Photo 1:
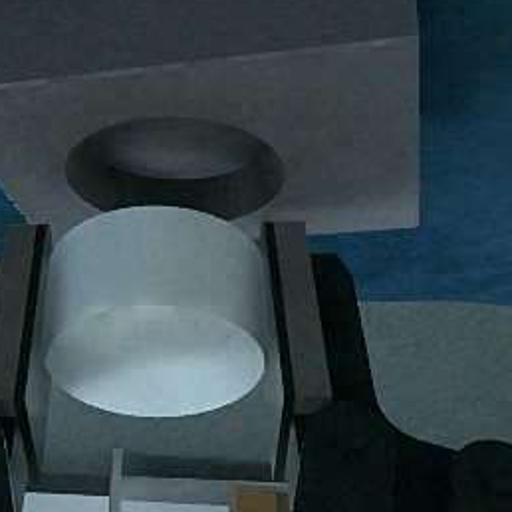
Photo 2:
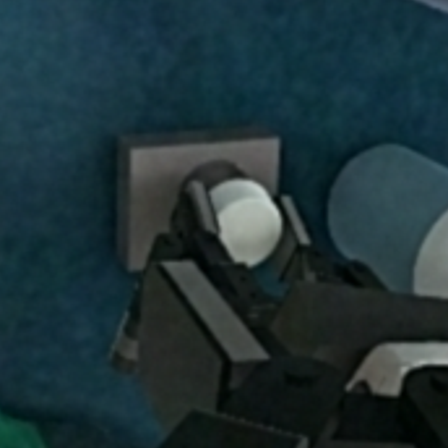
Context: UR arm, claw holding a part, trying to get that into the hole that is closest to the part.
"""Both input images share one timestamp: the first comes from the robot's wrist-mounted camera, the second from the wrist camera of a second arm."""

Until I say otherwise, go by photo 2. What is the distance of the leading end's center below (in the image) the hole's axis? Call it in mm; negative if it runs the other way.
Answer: 1
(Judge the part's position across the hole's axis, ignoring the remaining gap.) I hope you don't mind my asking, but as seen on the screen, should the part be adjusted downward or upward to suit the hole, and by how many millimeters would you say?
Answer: Upward, 1 mm
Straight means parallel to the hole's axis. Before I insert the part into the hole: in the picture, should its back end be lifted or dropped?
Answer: Lifted
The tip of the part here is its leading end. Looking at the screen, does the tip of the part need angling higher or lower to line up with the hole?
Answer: Lower
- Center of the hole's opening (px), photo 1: [174, 177]
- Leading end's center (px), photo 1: [156, 274]
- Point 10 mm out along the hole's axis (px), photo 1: [172, 228]
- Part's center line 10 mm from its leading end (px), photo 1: [155, 325]
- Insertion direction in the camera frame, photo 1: [0.04, -0.91, 0.42]
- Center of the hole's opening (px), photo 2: [214, 199]
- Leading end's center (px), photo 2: [233, 215]
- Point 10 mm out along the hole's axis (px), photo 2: [221, 206]
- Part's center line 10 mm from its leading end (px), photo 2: [239, 226]
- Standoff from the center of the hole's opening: 19 mm
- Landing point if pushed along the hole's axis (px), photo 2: [218, 201]
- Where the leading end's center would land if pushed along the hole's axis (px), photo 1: [160, 174]
